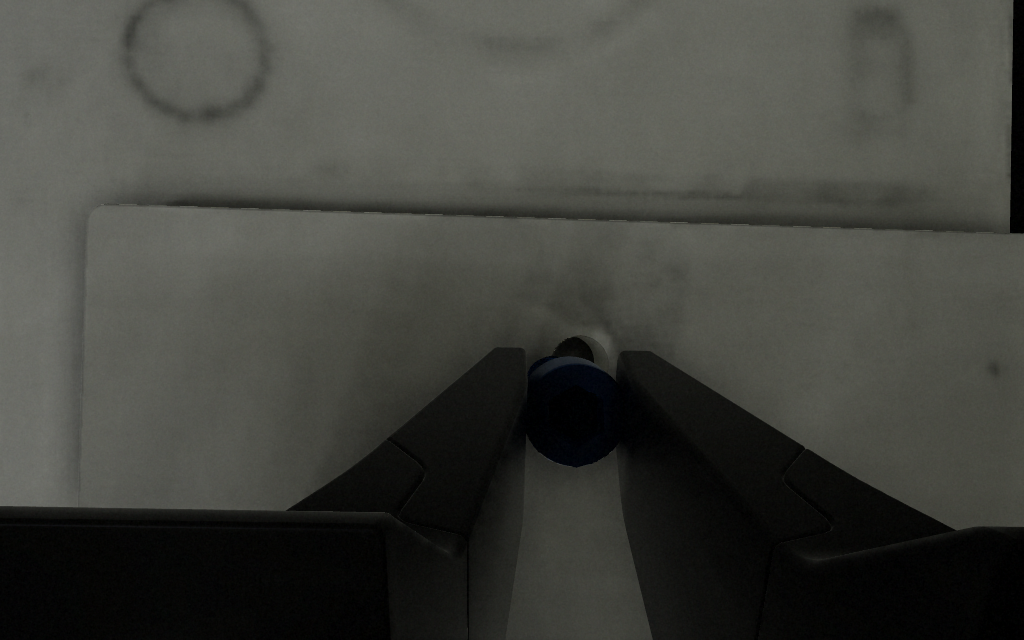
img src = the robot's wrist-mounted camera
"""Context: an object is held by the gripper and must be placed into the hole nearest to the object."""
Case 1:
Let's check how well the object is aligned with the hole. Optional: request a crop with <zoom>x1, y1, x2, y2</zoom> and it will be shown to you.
<zoom>470, 280, 650, 460</zoom>
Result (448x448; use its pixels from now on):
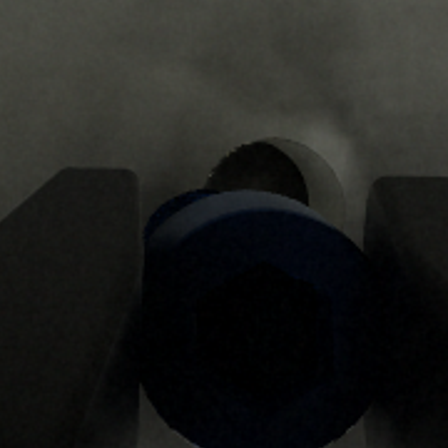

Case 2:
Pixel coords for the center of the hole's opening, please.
(273, 211)

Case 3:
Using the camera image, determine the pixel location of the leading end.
(202, 254)

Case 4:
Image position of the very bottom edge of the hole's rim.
(273, 283)

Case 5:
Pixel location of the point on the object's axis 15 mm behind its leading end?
(232, 294)

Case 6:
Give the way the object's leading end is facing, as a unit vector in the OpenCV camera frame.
[-0.06, -0.07, 1.00]

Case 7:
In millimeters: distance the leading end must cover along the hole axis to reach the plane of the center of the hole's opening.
Unclear from nearly end-on: probably 0 to 5 mm. A look from the side would settle it.

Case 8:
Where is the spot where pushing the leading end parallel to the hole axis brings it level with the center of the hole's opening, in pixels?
(199, 252)

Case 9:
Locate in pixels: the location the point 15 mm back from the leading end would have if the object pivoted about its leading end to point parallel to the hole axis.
(233, 270)

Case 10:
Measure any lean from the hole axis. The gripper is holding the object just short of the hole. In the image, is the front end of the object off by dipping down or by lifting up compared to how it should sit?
up

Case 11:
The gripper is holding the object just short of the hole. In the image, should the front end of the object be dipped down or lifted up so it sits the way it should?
down

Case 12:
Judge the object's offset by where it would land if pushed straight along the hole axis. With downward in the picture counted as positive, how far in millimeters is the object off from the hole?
+3 mm

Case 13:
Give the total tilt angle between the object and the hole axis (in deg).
5°
